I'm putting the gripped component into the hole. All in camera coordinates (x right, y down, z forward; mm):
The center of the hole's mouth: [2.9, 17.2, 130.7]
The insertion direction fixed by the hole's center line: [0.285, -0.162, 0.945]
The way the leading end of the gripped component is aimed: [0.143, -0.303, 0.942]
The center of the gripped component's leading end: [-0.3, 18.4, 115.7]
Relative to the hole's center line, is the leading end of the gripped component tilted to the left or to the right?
Left
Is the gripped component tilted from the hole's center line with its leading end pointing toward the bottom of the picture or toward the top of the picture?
Up
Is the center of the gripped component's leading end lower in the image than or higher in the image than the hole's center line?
Higher
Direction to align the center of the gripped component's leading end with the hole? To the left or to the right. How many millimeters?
Left, 1 mm
